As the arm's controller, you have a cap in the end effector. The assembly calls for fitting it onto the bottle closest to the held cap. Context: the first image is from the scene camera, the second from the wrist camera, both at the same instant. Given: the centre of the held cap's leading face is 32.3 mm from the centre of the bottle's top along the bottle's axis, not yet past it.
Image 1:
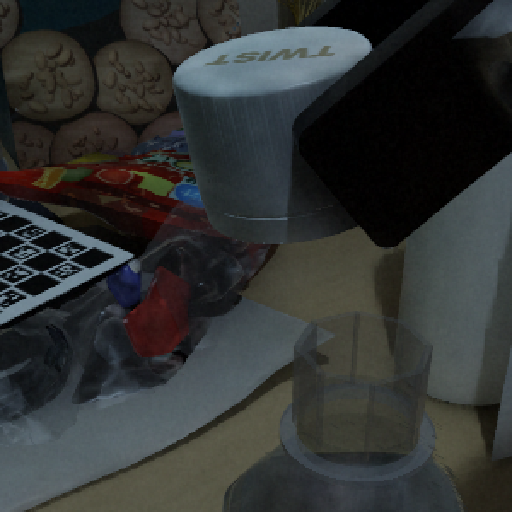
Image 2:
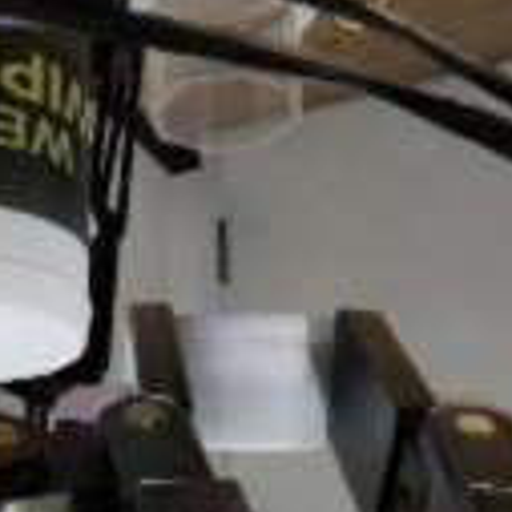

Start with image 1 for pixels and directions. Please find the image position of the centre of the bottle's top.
(364, 346)

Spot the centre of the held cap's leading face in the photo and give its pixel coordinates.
(305, 194)

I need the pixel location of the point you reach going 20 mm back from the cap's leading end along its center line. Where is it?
(276, 67)

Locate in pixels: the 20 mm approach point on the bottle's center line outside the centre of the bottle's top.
(372, 251)

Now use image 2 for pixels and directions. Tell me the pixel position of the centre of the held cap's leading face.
(240, 321)

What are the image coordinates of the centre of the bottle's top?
(225, 115)

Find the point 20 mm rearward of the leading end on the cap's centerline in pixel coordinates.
(238, 435)

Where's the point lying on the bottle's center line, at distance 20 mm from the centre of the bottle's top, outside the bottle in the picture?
(227, 225)

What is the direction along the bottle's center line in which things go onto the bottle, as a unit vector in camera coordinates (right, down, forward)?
[0.01, -0.97, 0.23]

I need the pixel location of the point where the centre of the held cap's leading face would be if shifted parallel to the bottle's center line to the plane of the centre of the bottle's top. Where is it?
(236, 151)

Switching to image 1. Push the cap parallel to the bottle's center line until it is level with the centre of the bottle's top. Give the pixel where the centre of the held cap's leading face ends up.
(300, 361)

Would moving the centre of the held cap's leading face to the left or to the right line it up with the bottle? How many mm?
right, 11.7 mm

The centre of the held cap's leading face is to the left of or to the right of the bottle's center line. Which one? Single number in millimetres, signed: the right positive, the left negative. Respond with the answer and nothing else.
-11.7

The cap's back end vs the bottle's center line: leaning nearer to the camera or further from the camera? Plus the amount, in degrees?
nearer, 3 degrees

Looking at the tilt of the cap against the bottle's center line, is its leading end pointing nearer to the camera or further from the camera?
further

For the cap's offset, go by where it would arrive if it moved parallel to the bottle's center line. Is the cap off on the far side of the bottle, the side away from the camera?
No

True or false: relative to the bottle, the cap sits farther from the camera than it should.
False

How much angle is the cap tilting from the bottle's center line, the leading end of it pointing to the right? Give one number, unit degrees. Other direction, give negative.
+13

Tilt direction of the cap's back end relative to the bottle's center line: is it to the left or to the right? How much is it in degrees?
left, 13 degrees
